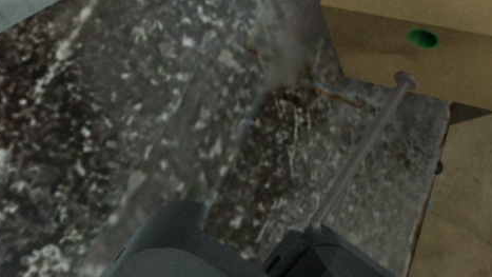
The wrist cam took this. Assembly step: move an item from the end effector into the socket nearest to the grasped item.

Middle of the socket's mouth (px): [423, 38]
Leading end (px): [408, 77]
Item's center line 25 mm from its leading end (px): [375, 129]
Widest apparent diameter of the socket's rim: 29 px
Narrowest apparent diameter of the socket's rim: 15 px
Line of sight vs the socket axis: 58°
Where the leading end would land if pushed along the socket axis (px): [417, 50]
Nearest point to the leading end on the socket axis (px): [413, 67]

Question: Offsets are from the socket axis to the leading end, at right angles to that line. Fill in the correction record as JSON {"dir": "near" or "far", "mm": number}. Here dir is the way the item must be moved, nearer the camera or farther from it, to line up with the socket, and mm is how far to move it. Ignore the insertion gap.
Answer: {"dir": "near", "mm": 8.9}

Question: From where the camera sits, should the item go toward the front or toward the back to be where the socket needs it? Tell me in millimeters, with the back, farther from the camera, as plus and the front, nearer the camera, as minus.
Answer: -8.9 mm

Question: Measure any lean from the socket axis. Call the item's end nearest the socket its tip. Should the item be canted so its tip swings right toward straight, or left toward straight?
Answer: Left

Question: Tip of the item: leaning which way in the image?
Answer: Right

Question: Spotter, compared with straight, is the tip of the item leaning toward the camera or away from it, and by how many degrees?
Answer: Away from the camera, 2°

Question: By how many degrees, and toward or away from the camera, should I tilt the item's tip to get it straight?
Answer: 2 degrees, toward the camera.
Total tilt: 12°
